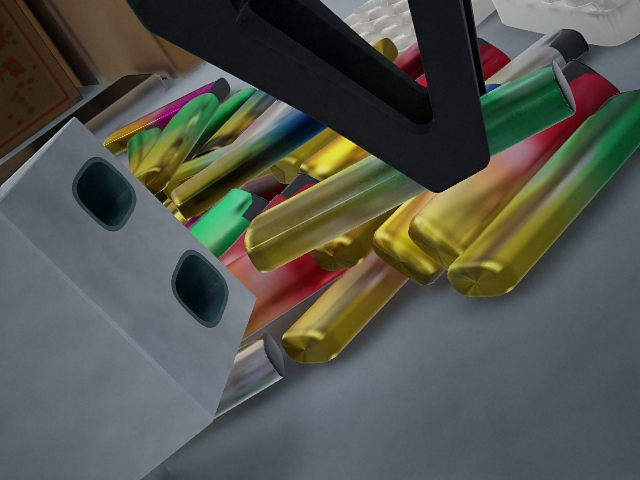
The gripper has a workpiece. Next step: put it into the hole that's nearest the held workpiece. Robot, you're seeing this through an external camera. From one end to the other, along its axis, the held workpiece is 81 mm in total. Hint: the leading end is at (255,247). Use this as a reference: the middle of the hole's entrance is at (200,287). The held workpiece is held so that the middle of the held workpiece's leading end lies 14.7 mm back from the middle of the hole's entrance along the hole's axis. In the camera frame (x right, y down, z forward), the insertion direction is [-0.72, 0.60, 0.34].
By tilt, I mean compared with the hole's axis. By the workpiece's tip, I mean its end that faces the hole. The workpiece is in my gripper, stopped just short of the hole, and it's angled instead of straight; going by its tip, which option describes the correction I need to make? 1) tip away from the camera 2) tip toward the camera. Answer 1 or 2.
1
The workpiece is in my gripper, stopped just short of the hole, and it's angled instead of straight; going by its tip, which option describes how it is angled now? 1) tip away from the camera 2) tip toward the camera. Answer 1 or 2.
2
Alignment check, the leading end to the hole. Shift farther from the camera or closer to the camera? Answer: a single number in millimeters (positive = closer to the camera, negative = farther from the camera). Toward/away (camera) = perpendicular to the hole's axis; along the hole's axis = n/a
+6.1
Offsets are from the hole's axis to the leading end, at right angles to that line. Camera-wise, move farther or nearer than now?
Nearer
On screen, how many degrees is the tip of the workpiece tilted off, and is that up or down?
12.0°, up
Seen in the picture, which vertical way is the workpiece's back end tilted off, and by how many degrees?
Down, 12.0°
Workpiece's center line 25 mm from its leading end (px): (347,199)
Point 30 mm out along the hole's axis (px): (292,209)
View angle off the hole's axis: 65.2°
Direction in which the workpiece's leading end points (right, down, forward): [-0.85, 0.44, 0.27]
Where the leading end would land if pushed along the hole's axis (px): (212,284)
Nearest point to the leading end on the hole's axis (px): (244,250)
